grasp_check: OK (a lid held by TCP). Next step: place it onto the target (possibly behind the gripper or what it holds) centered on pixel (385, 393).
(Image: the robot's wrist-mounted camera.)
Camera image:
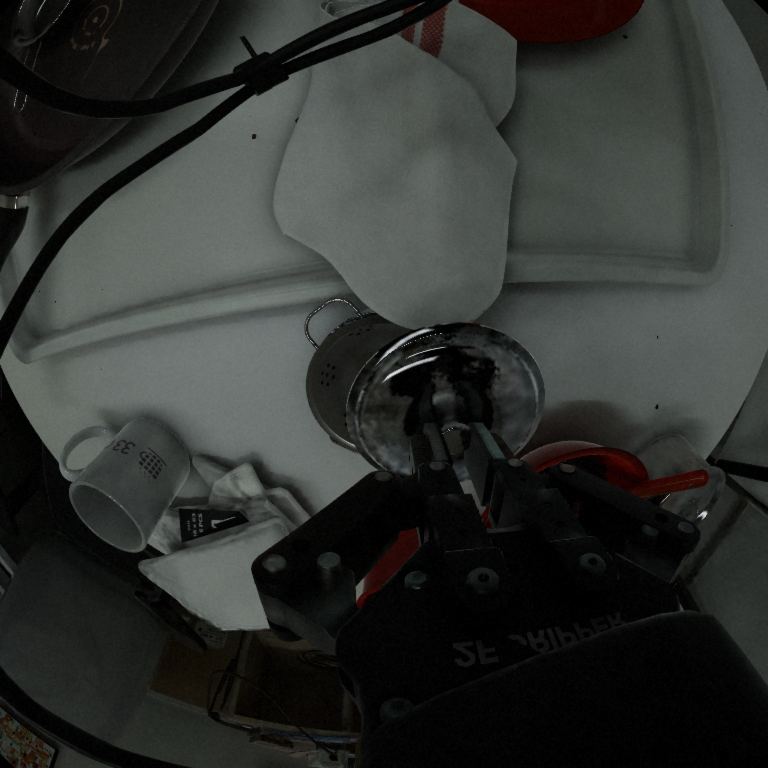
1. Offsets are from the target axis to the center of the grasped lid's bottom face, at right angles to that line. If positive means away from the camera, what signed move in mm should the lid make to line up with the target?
+13 mm

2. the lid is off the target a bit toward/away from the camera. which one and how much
toward, 13 mm

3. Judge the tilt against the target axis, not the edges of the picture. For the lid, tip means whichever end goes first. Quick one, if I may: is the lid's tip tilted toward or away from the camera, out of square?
Toward

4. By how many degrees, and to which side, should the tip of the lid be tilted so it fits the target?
1.7° to the right

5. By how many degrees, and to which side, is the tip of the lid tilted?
1.7° to the left

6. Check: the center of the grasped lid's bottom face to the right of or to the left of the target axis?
Right

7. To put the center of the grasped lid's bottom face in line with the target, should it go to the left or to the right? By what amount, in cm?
3.3 cm left

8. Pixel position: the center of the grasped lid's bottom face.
(448, 416)

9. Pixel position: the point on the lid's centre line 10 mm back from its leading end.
(452, 429)

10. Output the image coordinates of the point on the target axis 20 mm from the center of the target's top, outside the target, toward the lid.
(384, 409)

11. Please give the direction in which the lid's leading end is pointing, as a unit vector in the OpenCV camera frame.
[-0.02, -0.54, 0.84]

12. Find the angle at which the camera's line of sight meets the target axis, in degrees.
28.3

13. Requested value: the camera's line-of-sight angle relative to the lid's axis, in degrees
39.4

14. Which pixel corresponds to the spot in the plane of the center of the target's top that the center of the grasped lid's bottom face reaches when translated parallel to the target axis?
(437, 369)
